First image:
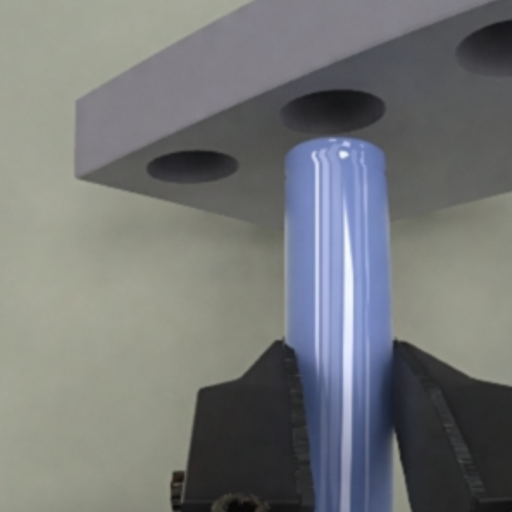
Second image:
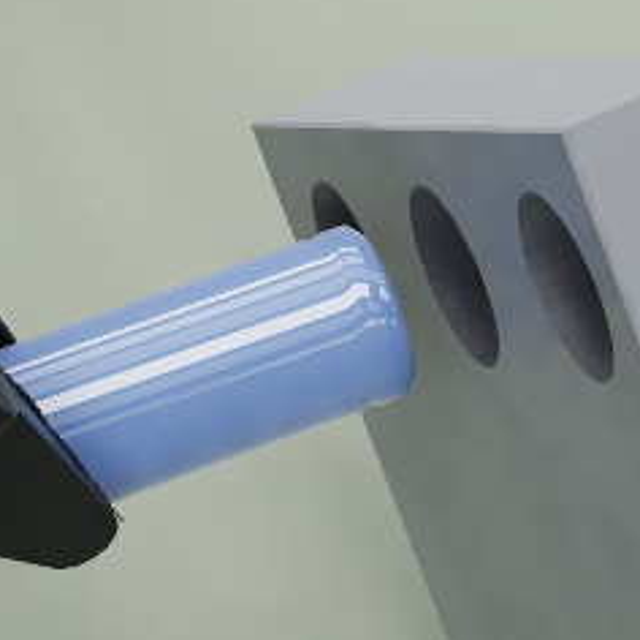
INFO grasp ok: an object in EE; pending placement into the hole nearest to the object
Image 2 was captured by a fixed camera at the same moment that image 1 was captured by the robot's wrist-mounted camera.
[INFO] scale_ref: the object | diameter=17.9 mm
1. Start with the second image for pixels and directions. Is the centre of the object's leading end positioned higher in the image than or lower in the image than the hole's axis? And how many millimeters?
0 mm

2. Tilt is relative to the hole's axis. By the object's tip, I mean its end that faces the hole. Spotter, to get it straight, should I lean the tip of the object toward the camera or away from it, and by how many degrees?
Away from the camera, 2°

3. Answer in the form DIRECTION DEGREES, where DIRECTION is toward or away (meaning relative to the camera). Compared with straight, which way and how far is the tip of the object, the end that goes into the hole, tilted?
toward 2

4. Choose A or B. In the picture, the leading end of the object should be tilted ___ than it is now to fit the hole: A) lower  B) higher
B

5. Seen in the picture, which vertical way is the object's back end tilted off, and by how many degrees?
Up, 3°

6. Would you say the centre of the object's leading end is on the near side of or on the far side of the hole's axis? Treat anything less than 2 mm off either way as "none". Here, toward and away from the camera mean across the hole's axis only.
none
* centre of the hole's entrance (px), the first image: (332, 113)
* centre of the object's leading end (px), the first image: (334, 154)
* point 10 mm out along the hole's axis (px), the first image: (337, 164)
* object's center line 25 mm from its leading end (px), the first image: (338, 291)
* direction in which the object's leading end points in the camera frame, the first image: [0.01, -0.99, 0.15]
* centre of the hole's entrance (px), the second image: (454, 276)
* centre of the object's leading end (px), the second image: (382, 307)
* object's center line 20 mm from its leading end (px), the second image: (195, 376)
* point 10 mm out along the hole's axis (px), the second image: (364, 315)
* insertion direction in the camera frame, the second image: [0.88, -0.37, 0.28]
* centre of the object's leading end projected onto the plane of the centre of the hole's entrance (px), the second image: (453, 277)
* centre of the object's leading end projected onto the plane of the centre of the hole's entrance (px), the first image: (330, 114)

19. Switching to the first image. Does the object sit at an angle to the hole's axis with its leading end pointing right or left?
right

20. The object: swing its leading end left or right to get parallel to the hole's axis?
left
